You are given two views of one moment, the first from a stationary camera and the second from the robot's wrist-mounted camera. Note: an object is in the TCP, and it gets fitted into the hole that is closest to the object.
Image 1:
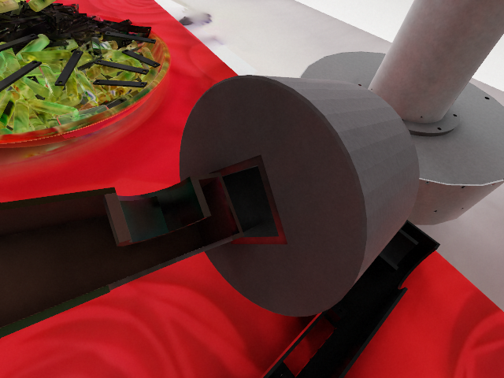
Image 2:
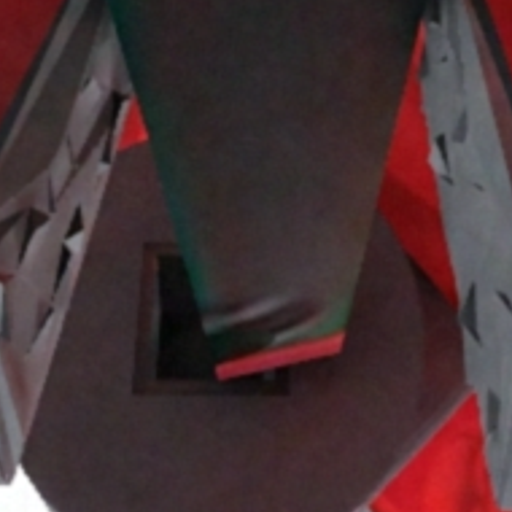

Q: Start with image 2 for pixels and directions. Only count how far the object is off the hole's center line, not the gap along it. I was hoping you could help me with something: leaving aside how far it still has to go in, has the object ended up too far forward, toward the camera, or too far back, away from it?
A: back
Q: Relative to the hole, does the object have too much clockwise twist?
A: No.
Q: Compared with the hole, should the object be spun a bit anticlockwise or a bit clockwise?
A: clockwise
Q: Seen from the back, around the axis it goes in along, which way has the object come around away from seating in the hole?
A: Counterclockwise
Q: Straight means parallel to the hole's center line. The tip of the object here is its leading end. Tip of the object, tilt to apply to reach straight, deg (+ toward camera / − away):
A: 6°
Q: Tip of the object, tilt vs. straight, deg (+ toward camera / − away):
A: -6°
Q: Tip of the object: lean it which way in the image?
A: Left
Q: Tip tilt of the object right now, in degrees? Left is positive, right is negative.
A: -4°
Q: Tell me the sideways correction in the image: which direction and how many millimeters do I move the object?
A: Left, 10.6 mm
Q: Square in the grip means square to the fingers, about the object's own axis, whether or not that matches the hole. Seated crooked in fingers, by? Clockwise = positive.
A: -15°
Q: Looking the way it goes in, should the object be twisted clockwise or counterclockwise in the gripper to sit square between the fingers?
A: It should be twisted clockwise in the gripper.
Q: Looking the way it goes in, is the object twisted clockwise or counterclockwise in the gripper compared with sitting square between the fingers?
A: It's twisted counterclockwise in the gripper.
